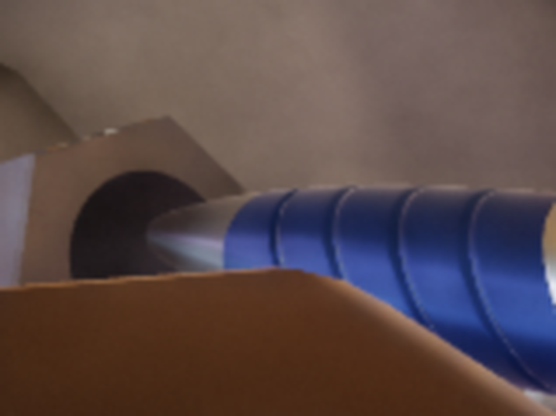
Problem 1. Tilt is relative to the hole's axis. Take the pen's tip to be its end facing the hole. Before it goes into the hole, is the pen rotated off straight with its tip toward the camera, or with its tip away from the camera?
It's rotated with its tip away from the camera.

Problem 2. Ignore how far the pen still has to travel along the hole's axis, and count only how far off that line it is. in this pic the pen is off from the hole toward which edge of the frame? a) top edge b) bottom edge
a

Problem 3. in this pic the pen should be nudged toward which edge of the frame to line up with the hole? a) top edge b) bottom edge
b

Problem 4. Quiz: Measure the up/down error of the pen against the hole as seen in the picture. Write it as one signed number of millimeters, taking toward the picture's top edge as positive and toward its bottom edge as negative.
+1.7 mm

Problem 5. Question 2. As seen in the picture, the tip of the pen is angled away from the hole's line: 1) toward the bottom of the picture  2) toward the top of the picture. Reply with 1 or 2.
2

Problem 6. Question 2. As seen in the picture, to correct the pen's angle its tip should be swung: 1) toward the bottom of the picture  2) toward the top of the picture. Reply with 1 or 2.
1

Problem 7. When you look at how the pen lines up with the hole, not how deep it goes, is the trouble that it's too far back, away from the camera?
Yes

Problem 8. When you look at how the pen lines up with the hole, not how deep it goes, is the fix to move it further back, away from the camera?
No
